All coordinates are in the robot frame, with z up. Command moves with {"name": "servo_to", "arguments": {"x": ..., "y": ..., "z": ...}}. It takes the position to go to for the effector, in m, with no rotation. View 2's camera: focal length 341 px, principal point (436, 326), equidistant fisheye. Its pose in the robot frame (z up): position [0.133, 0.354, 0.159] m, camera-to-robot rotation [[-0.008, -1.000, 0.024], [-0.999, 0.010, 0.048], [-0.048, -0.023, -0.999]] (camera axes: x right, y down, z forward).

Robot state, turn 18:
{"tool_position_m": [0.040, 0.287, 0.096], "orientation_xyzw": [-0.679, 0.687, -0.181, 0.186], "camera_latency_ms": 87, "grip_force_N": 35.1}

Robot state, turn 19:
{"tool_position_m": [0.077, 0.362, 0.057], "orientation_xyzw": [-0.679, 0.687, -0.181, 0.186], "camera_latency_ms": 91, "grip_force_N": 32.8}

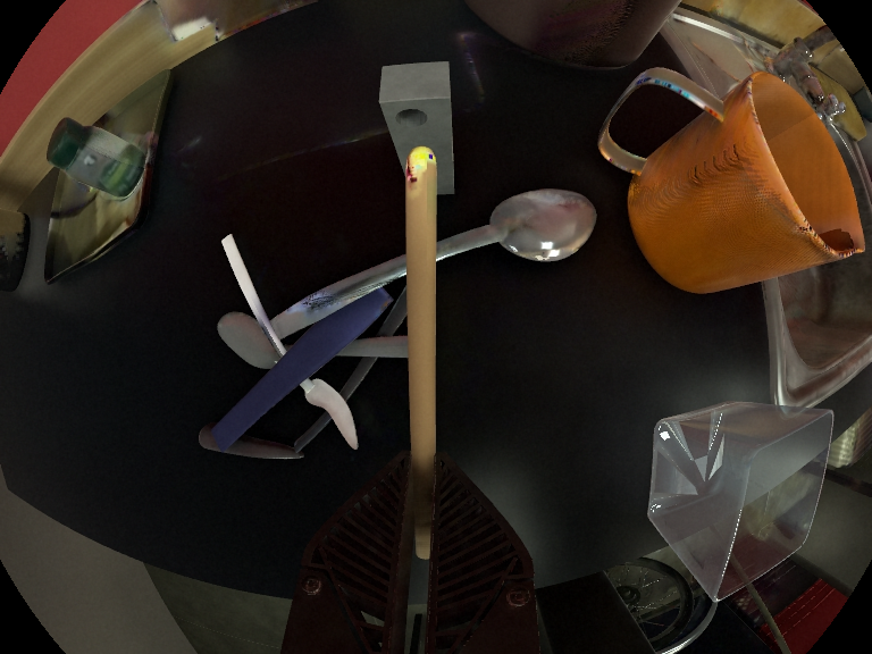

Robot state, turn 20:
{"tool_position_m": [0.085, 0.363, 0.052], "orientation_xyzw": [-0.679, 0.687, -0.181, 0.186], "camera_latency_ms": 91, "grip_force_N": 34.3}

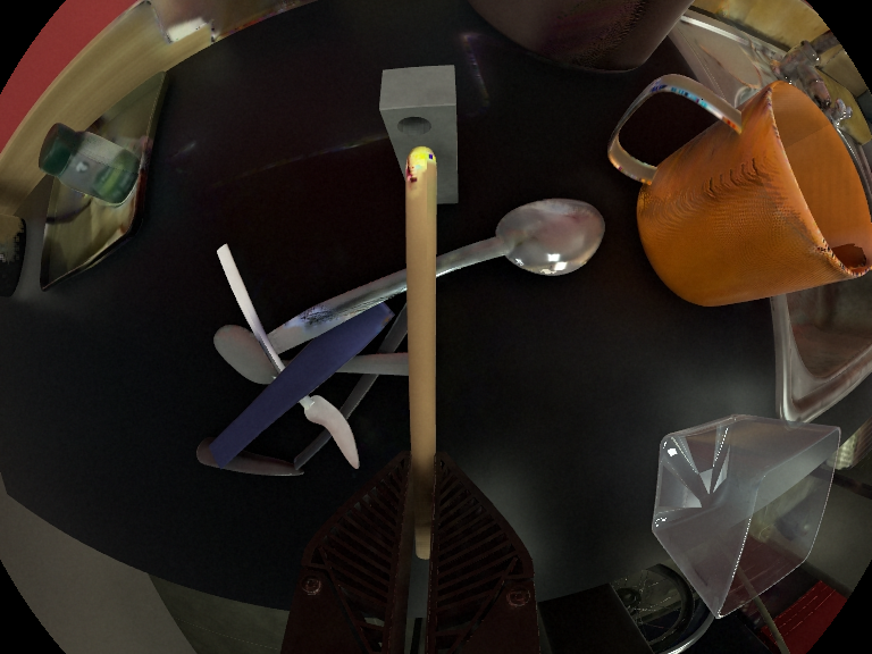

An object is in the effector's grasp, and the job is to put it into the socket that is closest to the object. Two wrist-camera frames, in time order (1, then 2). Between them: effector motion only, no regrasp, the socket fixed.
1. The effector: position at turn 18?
[0.040, 0.287, 0.096]
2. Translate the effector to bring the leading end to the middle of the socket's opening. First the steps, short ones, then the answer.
Now at [0.085, 0.363, 0.052]
Move by [0.005, 0.002, 0.005]
x: 0.085 + 0.005 = 0.090
y: 0.363 + 0.002 = 0.365
z: 0.052 + 0.005 = 0.057
So: {"name": "servo_to", "arguments": {"x": 0.090, "y": 0.365, "z": 0.057}}
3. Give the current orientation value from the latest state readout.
[-0.679, 0.687, -0.181, 0.186]
